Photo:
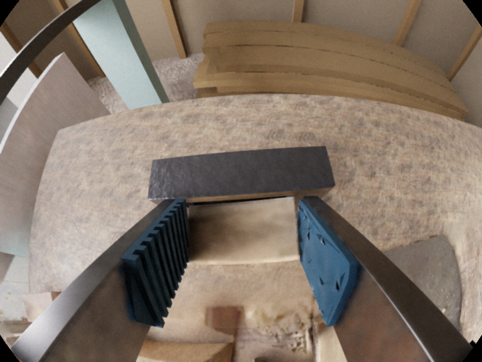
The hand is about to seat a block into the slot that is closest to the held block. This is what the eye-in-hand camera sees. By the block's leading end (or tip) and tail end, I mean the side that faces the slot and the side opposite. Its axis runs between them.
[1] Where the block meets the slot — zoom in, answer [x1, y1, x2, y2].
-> [110, 120, 340, 350]
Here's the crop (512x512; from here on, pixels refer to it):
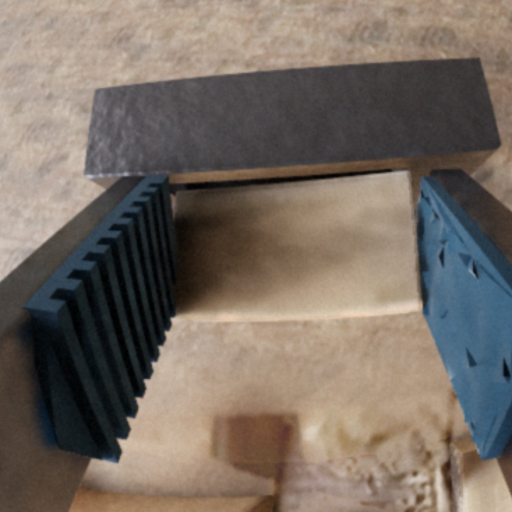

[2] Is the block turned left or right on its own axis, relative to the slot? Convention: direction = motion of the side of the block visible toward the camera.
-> Left

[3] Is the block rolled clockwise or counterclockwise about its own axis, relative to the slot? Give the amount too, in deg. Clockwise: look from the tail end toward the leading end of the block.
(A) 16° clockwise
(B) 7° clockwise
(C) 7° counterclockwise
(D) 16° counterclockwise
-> C

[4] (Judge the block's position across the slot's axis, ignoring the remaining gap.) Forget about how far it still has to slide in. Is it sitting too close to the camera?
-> Yes

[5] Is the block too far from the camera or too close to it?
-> Too close to the camera, by 2.7 mm.

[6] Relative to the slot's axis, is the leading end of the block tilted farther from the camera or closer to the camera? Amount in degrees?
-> 1° farther

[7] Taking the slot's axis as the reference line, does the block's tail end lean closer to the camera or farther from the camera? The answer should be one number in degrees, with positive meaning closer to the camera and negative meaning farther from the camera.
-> 1

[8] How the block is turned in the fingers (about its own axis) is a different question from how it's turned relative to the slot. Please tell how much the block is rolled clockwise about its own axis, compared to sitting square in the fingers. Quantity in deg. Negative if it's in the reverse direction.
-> -10

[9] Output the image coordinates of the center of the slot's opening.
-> (285, 189)

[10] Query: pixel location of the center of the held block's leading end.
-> (294, 191)

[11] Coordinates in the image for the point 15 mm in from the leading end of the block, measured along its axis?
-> (297, 269)

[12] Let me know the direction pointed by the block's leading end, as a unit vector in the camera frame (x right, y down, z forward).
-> [-0.04, -0.92, 0.39]

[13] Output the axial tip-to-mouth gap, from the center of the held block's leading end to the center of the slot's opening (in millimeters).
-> 1.1

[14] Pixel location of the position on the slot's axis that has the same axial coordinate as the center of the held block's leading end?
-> (286, 195)

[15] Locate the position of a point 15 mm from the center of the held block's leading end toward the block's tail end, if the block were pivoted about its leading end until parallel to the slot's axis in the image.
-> (299, 269)

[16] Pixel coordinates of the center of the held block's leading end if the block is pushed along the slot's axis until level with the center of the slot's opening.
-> (294, 185)
